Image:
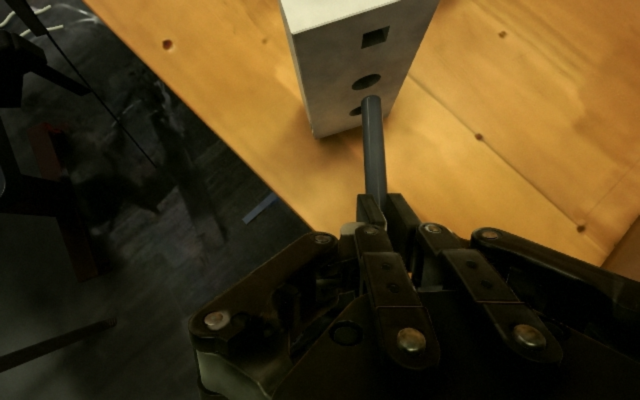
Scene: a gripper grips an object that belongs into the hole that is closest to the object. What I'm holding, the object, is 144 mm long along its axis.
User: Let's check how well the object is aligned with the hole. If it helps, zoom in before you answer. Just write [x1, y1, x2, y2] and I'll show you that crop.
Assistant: [320, 30, 450, 160]
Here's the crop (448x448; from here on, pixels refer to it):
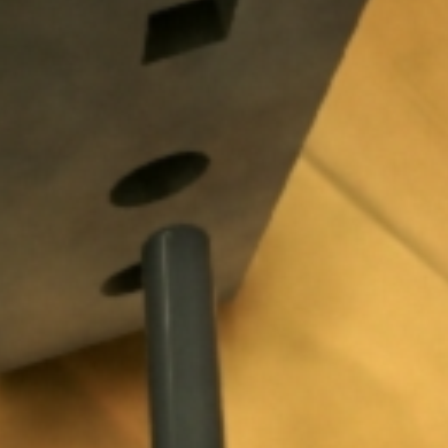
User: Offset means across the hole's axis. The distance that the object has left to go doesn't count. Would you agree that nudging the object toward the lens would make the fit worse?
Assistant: Yes
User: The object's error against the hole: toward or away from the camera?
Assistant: Toward
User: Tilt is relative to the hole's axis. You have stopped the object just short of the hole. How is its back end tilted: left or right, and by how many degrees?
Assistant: Left, 13°
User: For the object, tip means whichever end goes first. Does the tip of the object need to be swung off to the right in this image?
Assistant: No.
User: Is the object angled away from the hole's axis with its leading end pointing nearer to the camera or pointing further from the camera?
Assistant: Further
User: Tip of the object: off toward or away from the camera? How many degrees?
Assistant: Away, 12°
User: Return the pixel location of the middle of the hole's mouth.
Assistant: (158, 180)
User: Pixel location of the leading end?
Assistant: (176, 237)
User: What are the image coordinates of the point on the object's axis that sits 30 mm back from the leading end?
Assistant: (187, 411)
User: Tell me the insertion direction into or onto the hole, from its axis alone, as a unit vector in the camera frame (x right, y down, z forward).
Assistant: [-0.29, -0.95, 0.11]
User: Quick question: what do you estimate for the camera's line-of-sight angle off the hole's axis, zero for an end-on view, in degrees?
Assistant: 68°
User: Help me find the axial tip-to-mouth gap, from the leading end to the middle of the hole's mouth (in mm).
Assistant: 11.3 mm
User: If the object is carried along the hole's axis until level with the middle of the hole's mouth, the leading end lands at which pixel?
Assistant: (154, 172)
